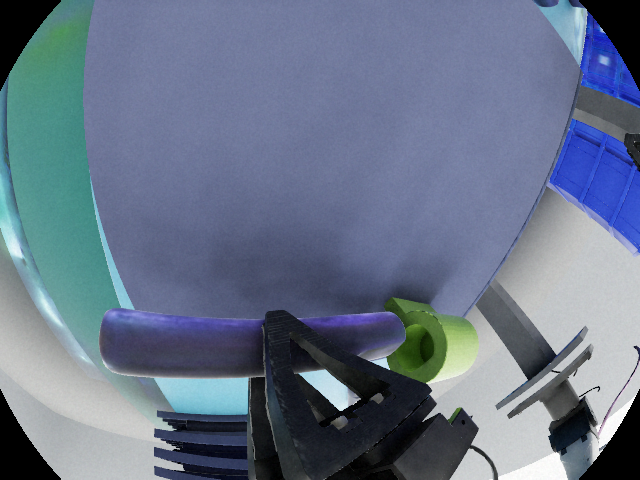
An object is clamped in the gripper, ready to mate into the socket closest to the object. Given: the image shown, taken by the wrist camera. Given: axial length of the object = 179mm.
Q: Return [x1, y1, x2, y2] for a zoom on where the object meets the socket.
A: [230, 240, 470, 480]
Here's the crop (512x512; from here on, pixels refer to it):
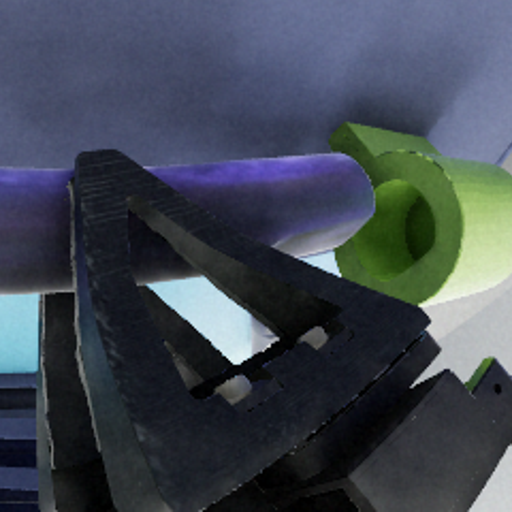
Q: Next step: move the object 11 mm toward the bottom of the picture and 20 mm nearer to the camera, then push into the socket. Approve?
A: Not yet. Tilt the object's tail end 10 degrees toward the top of the picture, pivoting on its leading end. Then make that move, and guide it straight in.
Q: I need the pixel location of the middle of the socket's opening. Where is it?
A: (391, 231)
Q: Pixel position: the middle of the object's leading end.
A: (339, 199)
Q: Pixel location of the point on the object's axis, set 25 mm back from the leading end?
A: (287, 209)
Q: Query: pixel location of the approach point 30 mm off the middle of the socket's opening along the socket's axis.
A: (331, 232)
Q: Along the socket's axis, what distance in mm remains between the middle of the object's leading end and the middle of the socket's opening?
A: 5 mm
